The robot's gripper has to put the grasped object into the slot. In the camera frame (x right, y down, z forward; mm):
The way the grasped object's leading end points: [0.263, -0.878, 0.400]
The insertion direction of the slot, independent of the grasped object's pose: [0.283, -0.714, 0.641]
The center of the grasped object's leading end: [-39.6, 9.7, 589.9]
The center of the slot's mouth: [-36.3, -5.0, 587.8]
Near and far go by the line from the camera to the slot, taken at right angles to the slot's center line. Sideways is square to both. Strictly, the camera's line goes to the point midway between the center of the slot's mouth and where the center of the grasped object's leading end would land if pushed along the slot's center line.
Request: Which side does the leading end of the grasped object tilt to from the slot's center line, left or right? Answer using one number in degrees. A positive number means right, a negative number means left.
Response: -6

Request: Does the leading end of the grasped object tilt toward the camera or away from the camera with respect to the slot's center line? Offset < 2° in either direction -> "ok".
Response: toward

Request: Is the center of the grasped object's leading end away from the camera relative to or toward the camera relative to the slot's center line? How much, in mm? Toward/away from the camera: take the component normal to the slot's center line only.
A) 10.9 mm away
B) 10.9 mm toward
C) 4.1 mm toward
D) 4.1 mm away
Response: A

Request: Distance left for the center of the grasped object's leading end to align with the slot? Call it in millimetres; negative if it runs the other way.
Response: 3.1
